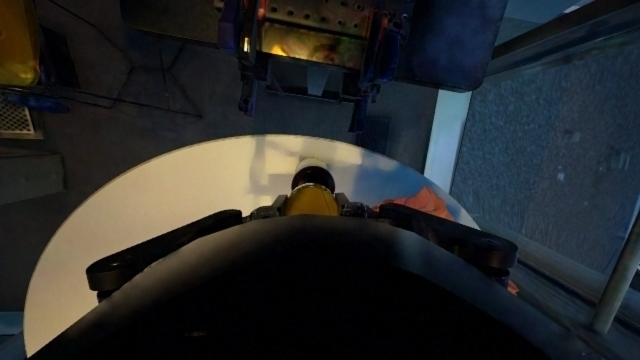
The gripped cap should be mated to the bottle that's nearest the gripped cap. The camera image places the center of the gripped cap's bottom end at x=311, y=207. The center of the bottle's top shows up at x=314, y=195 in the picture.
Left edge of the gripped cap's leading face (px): x=286, y=209

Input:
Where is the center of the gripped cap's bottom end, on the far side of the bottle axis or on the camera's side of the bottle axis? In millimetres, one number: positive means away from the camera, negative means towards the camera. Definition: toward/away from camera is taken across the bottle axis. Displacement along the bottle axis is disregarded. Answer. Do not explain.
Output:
-2

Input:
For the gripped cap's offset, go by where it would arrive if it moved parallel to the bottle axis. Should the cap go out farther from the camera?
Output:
Yes
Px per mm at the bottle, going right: 1.0
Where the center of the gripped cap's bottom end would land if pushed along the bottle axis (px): x=310, y=193

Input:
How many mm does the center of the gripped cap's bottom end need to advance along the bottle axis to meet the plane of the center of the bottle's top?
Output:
Hard to tell from this far: about 21 to 42 mm. A closer look would help.
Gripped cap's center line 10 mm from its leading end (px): x=311, y=211
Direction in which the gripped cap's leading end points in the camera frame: [-0.06, -0.16, 0.99]
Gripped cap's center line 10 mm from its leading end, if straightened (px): x=311, y=212
